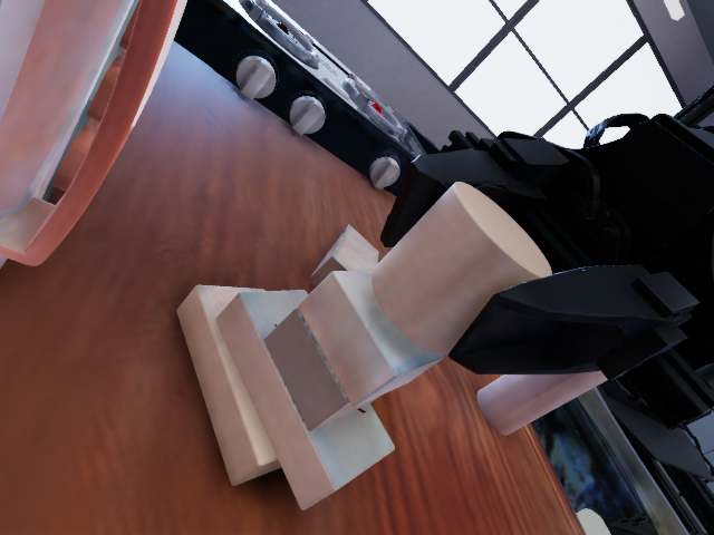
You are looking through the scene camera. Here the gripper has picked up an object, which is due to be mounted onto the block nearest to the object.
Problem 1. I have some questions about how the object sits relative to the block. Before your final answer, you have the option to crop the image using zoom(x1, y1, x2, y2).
zoom(220, 170, 530, 480)
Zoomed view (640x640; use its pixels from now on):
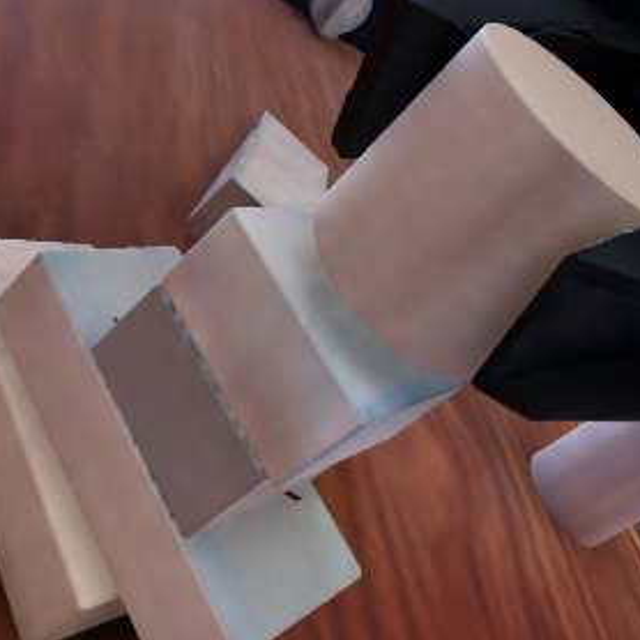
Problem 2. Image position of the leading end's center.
[405, 280]
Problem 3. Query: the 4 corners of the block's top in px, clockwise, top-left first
[230, 204], [351, 208], [469, 383], [366, 425]
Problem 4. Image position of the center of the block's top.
[357, 299]
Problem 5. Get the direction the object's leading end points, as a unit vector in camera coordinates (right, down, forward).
[-0.59, 0.64, 0.49]
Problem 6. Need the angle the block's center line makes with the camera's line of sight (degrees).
64
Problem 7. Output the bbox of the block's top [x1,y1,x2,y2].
[230, 204, 469, 425]
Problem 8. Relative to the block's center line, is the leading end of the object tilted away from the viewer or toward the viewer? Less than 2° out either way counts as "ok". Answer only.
away
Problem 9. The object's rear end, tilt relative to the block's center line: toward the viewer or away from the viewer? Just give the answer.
toward
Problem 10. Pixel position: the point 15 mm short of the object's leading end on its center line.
[489, 203]
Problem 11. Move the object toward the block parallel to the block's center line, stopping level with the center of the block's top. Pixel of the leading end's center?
[365, 312]
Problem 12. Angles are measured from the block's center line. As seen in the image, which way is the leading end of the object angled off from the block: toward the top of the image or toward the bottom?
bottom
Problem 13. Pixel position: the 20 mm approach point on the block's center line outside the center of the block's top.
[472, 204]
